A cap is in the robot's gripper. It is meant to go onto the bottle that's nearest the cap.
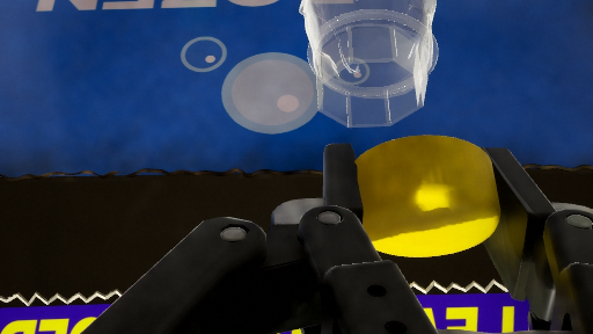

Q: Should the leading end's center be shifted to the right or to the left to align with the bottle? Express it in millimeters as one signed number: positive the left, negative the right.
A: 10.0

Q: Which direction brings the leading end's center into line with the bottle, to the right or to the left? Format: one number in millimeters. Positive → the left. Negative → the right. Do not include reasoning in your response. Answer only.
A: 10.0

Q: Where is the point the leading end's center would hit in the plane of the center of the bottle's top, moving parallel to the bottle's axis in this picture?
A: [410, 101]

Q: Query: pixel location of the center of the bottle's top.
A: [371, 95]

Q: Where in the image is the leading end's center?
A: [419, 173]

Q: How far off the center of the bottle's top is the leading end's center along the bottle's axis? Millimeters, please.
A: 22.7 mm

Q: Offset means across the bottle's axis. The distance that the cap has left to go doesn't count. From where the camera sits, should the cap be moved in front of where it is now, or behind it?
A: in front

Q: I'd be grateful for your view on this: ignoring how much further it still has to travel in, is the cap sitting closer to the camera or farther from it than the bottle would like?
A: farther

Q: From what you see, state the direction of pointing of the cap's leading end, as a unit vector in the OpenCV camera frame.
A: [0.00, -0.85, 0.53]
